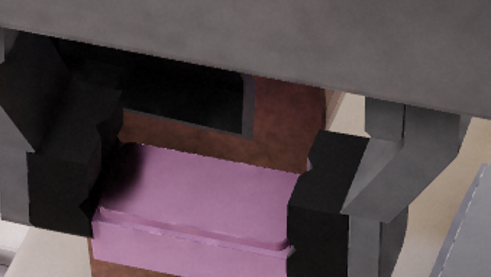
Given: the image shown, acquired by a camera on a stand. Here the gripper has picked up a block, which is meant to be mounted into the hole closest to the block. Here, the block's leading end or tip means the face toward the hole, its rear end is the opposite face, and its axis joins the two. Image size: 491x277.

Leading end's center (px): (220, 175)
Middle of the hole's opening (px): (140, 79)
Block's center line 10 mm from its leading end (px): (201, 225)
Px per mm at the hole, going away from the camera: 4.8
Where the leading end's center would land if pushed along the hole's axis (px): (242, 129)
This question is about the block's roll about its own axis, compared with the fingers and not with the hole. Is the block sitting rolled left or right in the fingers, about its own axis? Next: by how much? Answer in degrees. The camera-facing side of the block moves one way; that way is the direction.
1° left
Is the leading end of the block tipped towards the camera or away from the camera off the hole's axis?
Towards
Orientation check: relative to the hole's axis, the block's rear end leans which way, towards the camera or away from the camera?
Away
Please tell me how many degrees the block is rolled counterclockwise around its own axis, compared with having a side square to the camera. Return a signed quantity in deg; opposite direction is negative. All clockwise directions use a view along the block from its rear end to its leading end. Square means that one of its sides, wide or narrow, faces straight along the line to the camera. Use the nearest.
+16
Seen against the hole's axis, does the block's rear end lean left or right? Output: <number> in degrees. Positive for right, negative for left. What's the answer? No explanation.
+5
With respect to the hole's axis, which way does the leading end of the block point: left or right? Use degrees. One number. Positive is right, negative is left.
-5
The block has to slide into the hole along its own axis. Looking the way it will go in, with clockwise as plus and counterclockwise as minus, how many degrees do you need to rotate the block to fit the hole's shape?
+2°
